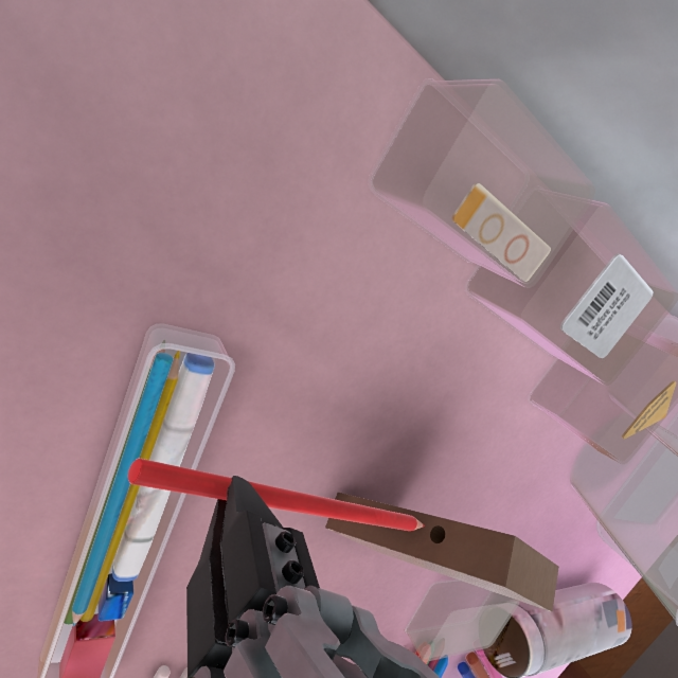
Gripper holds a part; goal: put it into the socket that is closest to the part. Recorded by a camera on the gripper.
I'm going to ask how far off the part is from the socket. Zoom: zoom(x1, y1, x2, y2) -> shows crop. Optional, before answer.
zoom(380, 480, 490, 590)
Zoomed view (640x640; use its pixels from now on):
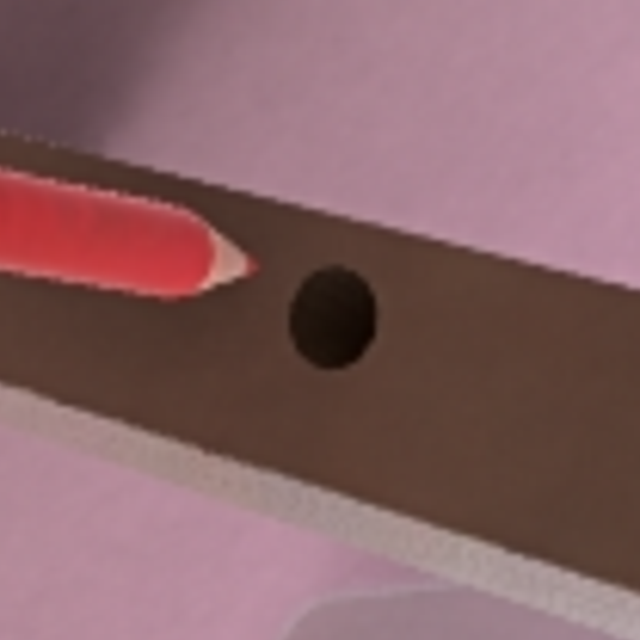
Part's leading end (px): [254, 267]
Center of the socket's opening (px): [333, 317]
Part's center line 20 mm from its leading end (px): [136, 244]
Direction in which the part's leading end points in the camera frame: [0.63, 0.36, 0.69]
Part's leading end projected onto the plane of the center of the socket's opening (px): [290, 288]
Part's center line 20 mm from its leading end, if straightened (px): [136, 200]

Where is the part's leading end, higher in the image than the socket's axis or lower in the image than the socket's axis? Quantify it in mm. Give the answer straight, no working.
0 mm

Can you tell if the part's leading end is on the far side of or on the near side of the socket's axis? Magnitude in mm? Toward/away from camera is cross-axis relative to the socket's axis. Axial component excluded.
Far side, 5 mm

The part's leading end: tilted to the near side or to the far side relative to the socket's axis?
Far side
